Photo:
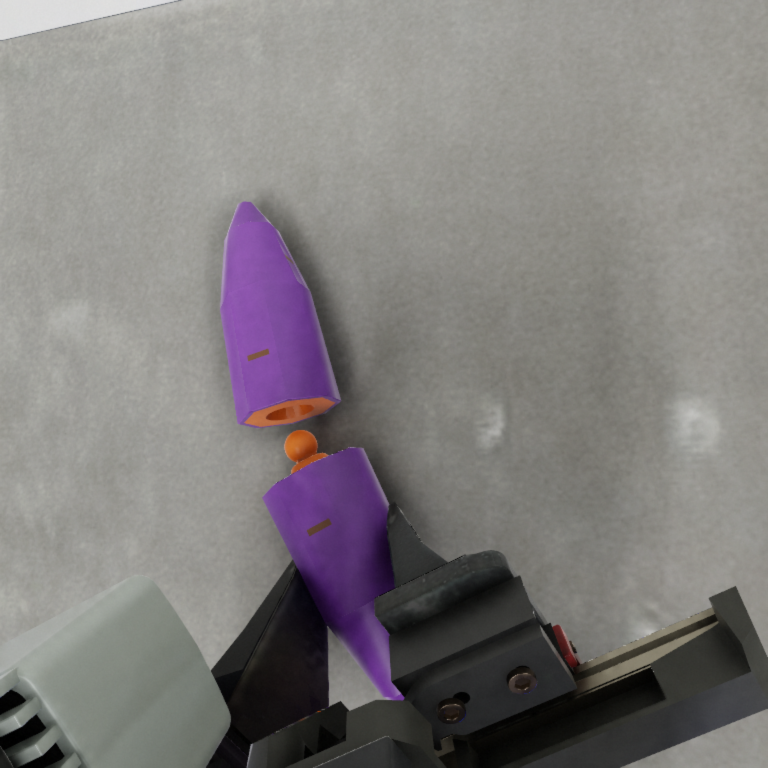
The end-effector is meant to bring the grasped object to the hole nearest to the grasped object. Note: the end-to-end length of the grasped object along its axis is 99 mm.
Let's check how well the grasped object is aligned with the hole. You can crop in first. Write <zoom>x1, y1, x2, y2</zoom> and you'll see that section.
<zoom>160, 380, 360, 580</zoom>
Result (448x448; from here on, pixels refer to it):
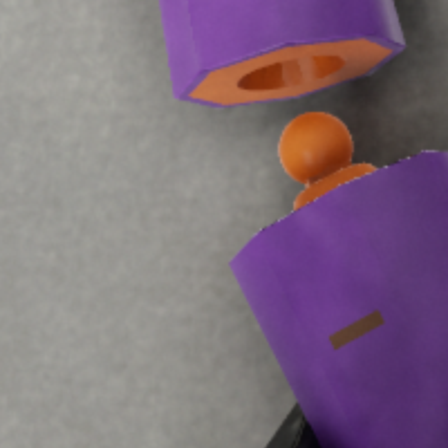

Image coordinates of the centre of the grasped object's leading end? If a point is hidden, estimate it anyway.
(300, 116)

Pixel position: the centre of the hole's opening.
(291, 72)

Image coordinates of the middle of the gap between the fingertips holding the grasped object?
(436, 351)

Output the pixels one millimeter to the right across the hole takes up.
6.5

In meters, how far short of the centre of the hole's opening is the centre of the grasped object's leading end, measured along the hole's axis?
0.0086 m

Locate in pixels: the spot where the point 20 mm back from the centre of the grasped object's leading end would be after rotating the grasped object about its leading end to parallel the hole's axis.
(329, 247)

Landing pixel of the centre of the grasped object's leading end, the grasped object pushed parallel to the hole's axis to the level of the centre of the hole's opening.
(288, 62)

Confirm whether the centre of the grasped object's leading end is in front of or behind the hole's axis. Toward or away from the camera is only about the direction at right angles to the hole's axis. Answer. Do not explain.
In front

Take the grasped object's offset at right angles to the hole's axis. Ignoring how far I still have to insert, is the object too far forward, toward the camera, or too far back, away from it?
It's too far forward.

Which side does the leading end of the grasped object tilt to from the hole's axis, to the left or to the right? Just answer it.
Left

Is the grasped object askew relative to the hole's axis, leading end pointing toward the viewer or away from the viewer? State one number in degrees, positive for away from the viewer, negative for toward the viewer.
2

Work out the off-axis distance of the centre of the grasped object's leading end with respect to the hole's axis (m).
0.0073
